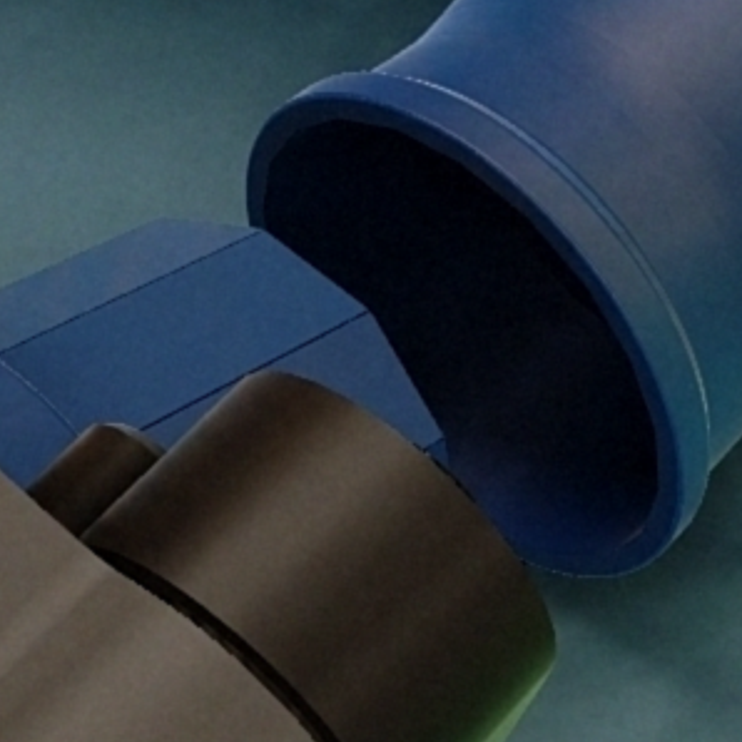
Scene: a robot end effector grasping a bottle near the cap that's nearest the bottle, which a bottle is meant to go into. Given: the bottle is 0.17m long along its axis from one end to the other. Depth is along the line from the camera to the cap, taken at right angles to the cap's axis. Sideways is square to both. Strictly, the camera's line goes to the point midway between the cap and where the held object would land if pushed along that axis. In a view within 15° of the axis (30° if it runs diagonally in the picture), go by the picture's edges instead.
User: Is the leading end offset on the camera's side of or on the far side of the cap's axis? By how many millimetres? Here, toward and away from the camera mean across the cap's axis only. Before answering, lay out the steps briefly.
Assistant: Leading end at (254, 468), cap at (453, 345)
Gap along the axis ≈ 20.0 mm
Pushed straight in, it lands at (426, 324)
Its miss has a component of 7.5 px away from the camera
Scale that way ≈ 5.96 px/mm
Offset = 7.5 / 5.96 = 1.3 mm
Final answer: far side, 1.3 mm
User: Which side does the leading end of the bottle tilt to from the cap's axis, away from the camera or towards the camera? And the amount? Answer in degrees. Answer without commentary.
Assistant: away, 16°
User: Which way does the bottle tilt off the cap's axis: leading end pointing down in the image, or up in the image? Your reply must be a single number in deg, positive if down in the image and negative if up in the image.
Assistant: 8
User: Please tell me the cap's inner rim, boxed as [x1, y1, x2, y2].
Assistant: [265, 120, 659, 555]
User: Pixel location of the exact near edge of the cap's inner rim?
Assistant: (563, 256)
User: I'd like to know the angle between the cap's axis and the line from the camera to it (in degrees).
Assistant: 61°
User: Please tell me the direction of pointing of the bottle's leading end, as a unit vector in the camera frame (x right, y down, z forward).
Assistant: [0.57, -0.32, 0.76]
